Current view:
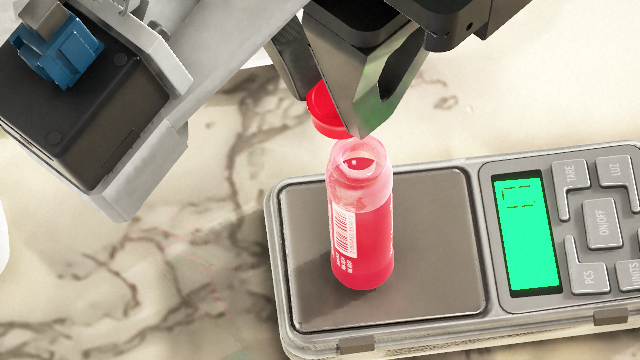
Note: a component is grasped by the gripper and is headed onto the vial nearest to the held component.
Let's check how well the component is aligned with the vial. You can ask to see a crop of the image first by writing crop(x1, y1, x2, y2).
crop(250, 40, 420, 210)
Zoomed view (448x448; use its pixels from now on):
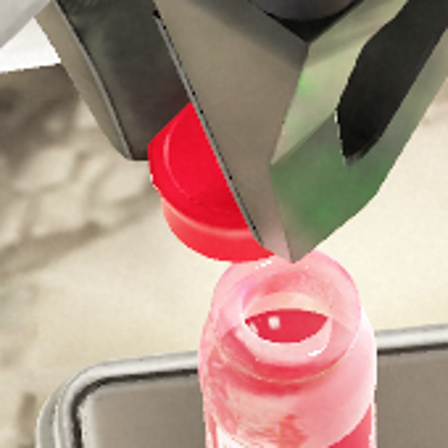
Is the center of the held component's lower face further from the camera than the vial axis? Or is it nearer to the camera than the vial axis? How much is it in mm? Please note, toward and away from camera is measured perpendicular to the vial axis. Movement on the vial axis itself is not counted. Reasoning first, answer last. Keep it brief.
Leading end at [238, 199], vial at [285, 302]
Gap along the axis ≈ 9.9 mm
Pushed straight on, it lands at [241, 250]
Its miss has a component of 54.1 px further from the camera
Scale that way ≈ 8.07 px/mm
Offset = 54.1 / 8.07 = 6.7 mm
Answer: further, 6.7 mm
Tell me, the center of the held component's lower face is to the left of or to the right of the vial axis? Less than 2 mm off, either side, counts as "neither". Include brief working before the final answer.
Leading end at [238, 199], vial at [285, 302]
Gap along the axis ≈ 9.9 mm
Pushed straight on, it lands at [241, 250]
Its miss has a component of 41.4 px to the left
Scale that way ≈ 9.57 px/mm
Offset = 41.4 / 9.57 = 4.3 mm
Answer: left
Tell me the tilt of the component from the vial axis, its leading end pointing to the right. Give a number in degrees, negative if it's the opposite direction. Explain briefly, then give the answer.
Leading end at [238, 199]
10 mm back along its center line: [237, 145]
If it were straight, that would be at [236, 145]
The difference has a component of 1.0 px to the right
At about 9.81 px/mm, that's 1.0 / 9.81 = 0.1 mm
Its upper end leans asin(0.1 / 10) = 1° that way, so its leading end points to the left
Answer: -1
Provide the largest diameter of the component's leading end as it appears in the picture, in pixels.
155 px
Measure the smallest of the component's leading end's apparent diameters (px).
129 px
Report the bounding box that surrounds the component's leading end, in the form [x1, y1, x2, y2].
[161, 134, 316, 264]
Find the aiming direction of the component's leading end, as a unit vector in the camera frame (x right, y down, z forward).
[0.03, 0.52, 0.85]
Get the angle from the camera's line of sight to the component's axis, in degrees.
33 deg
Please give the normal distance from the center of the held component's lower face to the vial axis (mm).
8.0 mm
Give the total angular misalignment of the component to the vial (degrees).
1 deg
